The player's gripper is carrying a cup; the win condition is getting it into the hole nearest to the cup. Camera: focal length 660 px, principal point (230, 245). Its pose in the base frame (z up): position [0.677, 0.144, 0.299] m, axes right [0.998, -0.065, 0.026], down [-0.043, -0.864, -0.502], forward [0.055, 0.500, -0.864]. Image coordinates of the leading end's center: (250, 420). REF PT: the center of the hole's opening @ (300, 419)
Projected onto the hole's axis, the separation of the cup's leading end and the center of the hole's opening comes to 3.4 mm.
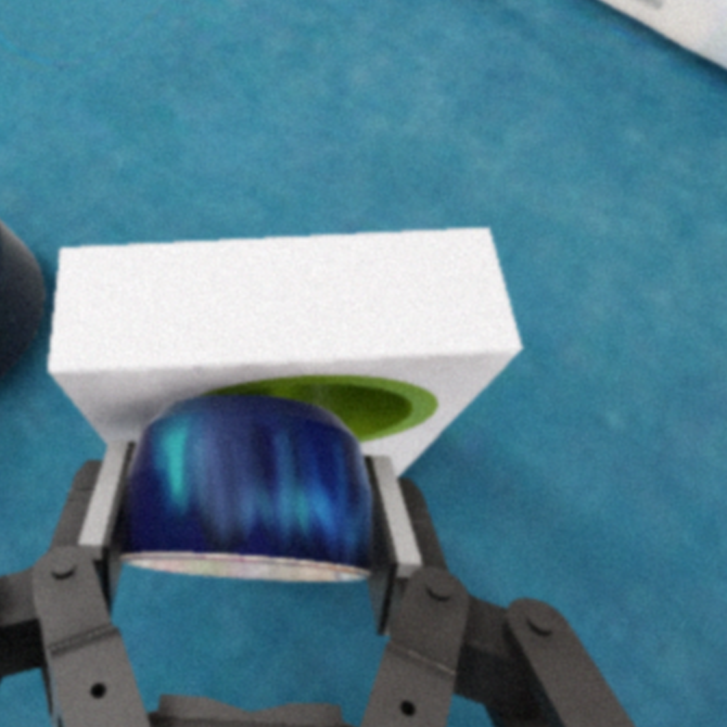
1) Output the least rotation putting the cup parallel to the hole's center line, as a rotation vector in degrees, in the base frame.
[-1, 0, 6]
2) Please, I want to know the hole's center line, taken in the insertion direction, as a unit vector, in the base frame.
[0.03, 1.00, 0.00]
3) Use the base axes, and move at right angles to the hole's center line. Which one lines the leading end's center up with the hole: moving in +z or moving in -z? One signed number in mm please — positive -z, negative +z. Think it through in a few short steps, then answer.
Move right ≈ 13.9 mm, along [0.99, -0.03, 0.11]
Move away from the camera ≈ 14.8 mm, along [0.11, 0.00, -0.99]
z: 13.9 × 0.11 + 14.8 × -0.99 = -13.1 mm
=> 13.1
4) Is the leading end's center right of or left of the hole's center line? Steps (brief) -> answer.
Leading end at (250, 420), hole at (300, 419)
Gap along the axis ≈ 3.4 mm
Pushed straight in, it lands at (250, 407)
Its miss has a component of 48.9 px left
Scale that way ≈ 3.53 px/mm
Offset = 48.9 / 3.53 = 13.9 mm
=> left
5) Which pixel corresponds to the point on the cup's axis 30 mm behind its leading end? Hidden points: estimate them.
(245, 540)
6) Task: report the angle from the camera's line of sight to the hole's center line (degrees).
75°
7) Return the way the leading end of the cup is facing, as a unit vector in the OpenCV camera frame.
[0.06, -0.87, 0.50]
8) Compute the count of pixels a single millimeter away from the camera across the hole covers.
0.9
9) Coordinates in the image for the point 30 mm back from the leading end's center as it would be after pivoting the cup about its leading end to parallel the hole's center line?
(257, 540)
